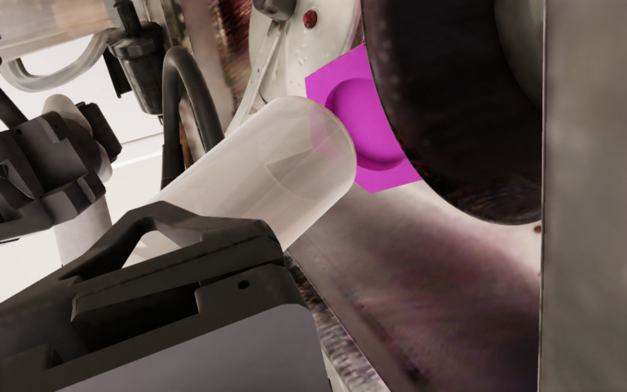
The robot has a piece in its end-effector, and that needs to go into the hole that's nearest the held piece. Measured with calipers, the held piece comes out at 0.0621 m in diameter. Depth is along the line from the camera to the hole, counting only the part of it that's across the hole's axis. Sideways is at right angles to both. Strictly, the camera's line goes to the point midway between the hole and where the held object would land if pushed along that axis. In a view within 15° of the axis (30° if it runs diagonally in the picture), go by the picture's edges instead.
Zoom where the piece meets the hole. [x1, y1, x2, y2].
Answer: [70, 0, 460, 390]
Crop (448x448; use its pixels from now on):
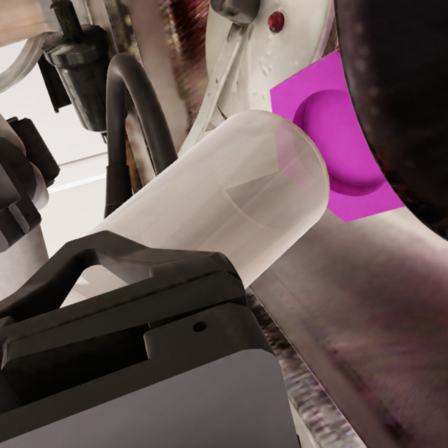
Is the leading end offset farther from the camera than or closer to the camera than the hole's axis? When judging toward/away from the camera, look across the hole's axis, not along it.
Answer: closer
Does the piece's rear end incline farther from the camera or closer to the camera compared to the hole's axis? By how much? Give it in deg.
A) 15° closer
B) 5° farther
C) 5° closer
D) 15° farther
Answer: C
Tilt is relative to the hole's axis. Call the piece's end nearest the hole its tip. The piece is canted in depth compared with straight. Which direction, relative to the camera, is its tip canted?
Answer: Away from the camera
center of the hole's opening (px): (340, 145)
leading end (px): (269, 173)
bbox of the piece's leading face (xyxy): [213, 109, 330, 231]
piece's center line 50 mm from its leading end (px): (206, 229)
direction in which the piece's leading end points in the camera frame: [0.48, -0.51, 0.71]
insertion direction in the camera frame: [0.56, -0.52, 0.65]
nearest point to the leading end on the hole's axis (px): (263, 212)
